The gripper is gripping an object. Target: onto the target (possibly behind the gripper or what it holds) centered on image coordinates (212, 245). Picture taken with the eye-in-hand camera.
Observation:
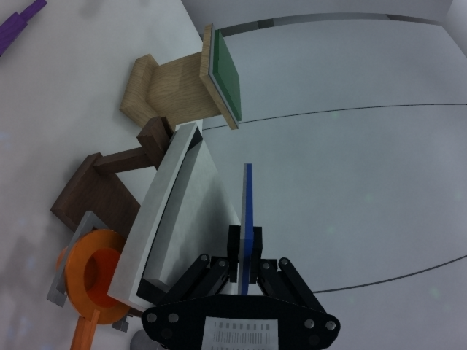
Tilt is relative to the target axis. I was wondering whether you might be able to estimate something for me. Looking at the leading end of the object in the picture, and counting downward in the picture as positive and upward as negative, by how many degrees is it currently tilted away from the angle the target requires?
-5°
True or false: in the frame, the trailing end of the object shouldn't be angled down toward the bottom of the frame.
True
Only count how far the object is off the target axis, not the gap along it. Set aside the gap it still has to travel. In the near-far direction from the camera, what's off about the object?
It's too far from the camera.
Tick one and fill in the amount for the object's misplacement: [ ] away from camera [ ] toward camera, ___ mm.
Away from camera, 12.4 mm
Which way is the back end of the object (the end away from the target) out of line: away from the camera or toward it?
Away from the camera
